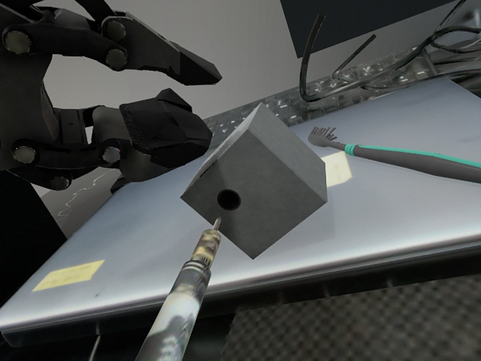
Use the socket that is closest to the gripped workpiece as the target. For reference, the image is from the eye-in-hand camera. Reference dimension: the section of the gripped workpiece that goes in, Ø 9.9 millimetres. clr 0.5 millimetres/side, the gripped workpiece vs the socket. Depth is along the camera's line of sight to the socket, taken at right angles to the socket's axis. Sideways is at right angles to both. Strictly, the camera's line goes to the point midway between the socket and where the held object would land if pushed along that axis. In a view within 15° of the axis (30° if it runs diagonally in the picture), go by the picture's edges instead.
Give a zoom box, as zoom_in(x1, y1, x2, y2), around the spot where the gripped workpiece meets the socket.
zoom_in(190, 180, 290, 280)
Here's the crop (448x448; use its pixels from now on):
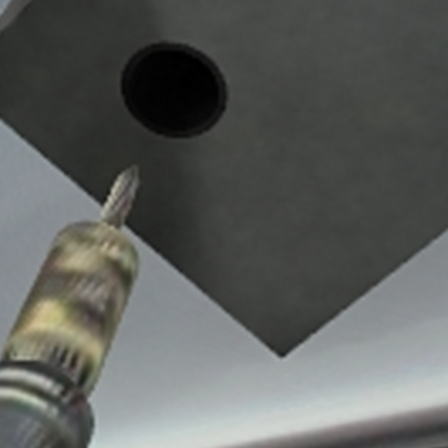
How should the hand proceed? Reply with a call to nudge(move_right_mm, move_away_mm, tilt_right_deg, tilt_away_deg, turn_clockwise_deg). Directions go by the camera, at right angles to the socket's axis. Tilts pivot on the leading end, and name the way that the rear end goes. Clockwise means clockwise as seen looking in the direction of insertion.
nudge(0.7, -9.3, 0, -1, 0)
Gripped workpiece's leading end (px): (135, 165)
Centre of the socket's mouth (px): (173, 90)
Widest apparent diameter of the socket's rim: 93 px
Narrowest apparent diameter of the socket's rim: 79 px
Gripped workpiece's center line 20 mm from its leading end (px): (92, 264)
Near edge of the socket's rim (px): (190, 53)
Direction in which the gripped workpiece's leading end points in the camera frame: [0.18, -0.46, 0.87]
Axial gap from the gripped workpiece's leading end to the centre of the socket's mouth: 3.9 mm
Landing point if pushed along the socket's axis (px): (142, 148)
